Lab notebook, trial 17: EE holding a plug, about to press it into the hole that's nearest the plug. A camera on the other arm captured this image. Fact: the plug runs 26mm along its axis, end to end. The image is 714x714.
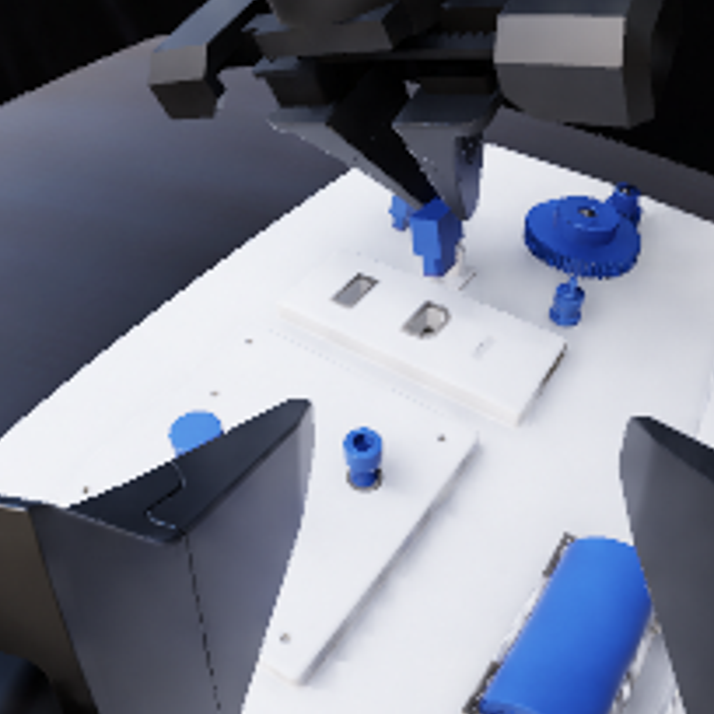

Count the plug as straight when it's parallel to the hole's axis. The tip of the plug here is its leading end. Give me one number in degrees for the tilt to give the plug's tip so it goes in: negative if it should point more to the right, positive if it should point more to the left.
+10.1°

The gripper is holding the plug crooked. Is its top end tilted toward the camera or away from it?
away

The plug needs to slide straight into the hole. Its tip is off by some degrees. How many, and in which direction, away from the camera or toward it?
8.5 degrees, toward the camera.

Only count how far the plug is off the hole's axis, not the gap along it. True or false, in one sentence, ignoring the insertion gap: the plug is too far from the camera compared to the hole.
True, it is too far from the camera.

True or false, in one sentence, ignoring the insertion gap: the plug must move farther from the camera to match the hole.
False, it must not move farther from the camera.

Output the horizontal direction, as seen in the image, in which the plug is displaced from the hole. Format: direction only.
right
